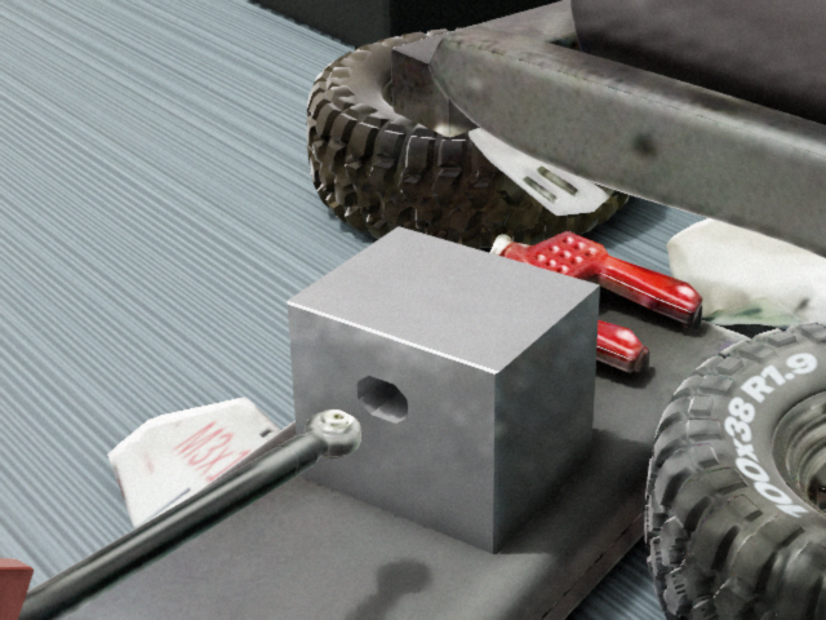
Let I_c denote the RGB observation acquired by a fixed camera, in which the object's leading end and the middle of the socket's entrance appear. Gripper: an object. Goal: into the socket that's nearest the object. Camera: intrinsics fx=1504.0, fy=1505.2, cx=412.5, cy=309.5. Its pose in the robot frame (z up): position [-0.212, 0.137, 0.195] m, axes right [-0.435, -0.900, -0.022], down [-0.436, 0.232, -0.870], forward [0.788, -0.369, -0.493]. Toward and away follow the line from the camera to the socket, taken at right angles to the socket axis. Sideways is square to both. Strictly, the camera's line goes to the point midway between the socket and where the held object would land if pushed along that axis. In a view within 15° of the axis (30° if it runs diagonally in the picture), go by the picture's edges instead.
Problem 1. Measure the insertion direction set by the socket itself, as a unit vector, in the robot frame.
[0.50, -0.87, 0.00]
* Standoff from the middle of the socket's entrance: 15.8 mm
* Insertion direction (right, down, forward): [0.56, -0.42, 0.71]
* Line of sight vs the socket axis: 47.5°
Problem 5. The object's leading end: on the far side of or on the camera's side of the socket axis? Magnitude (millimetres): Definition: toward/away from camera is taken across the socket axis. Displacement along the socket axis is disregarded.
Camera's side, 6.9 mm
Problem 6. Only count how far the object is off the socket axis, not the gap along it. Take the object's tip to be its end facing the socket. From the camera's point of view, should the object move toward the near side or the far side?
Toward the far side.
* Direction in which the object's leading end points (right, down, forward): [0.55, -0.30, 0.78]
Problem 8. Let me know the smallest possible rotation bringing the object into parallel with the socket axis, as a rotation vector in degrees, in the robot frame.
[-7, -4, 0]
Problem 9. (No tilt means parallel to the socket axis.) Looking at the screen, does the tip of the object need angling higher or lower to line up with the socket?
Higher
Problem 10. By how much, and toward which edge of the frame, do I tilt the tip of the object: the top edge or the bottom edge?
5.1° toward the top edge
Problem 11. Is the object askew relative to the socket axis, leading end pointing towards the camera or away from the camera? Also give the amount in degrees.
Away, 6.1°
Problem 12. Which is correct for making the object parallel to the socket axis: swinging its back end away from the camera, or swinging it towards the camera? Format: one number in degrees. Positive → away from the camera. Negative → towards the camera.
6.1
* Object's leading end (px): [349, 423]
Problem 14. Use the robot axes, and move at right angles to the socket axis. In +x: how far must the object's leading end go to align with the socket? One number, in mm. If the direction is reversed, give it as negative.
3.8
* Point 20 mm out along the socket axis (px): [315, 452]
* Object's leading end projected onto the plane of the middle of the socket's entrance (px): [401, 382]
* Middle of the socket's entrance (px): [382, 399]
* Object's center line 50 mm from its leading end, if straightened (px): [150, 582]
